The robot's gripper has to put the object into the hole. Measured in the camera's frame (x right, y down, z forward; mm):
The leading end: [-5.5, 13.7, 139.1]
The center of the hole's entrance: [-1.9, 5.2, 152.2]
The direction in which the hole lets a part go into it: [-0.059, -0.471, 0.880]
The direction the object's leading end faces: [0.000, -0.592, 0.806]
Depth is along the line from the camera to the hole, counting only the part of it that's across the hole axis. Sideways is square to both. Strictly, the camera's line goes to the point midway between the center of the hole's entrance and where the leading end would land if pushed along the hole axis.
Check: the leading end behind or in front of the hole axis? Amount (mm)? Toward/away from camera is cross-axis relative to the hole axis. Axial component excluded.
1.1 mm behind

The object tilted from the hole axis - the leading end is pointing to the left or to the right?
right

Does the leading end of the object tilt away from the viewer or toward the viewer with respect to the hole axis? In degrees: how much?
8 degrees toward

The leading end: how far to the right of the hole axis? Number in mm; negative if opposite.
-4.6
